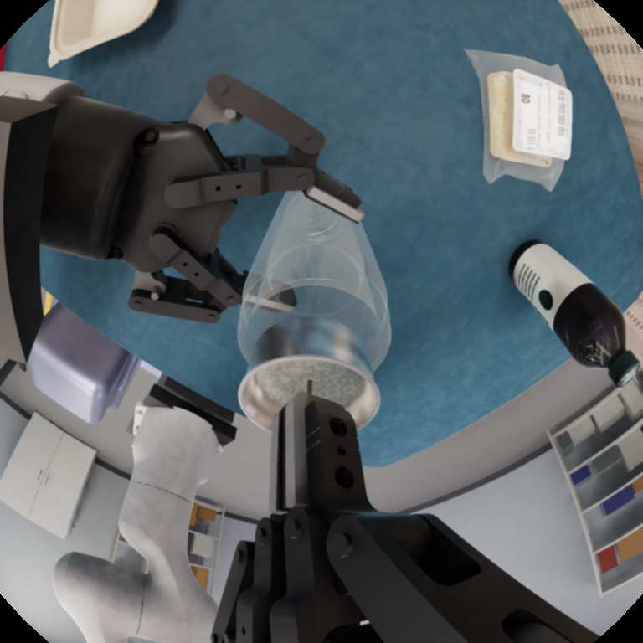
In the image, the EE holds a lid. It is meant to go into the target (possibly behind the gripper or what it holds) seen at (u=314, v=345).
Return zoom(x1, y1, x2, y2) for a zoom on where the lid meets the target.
zoom(150, 200, 430, 480)
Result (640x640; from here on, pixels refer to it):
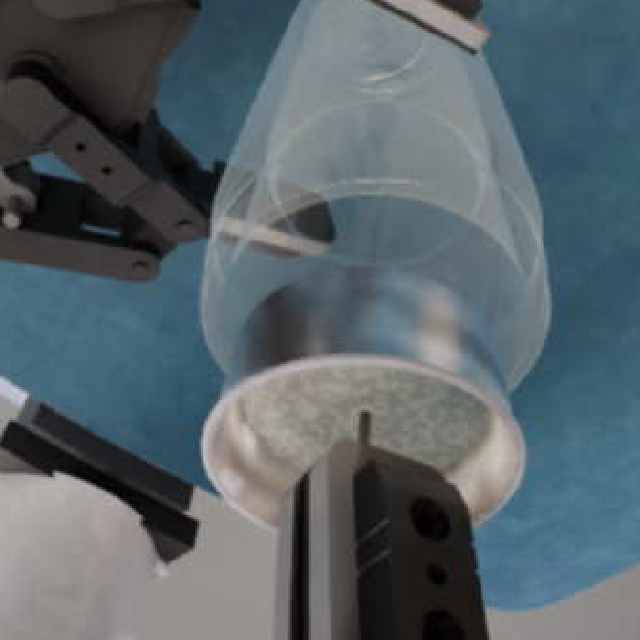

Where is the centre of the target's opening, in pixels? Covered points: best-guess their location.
(375, 331)

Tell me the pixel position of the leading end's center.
(367, 373)

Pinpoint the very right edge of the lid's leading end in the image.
(499, 377)

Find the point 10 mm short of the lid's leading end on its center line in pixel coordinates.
(365, 416)

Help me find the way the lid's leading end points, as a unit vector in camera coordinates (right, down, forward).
[0.01, -0.61, 0.79]

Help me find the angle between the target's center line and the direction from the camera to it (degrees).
43

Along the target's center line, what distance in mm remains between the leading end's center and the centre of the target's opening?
2.5 mm

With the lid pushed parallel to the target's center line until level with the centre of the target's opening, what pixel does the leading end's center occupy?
(367, 363)

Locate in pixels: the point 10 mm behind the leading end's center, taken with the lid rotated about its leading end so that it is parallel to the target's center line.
(365, 416)

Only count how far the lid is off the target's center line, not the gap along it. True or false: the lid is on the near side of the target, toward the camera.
False

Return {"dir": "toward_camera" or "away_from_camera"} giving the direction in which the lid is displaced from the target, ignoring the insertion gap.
{"dir": "away_from_camera"}

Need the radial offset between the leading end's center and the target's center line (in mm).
8.0
